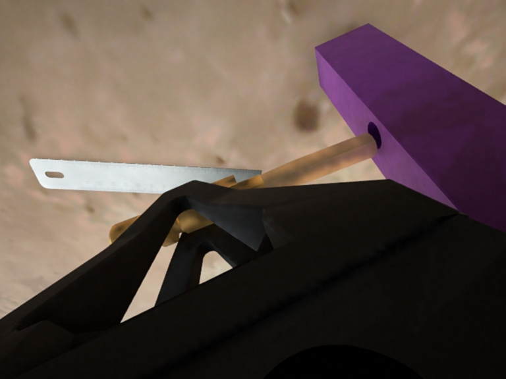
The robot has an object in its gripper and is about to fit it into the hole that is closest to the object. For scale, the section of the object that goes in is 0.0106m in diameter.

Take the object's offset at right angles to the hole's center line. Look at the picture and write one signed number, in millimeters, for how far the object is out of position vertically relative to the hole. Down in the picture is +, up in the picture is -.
+3 mm

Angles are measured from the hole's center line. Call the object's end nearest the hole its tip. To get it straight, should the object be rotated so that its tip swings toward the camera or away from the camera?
Toward the camera

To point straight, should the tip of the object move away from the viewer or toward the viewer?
toward
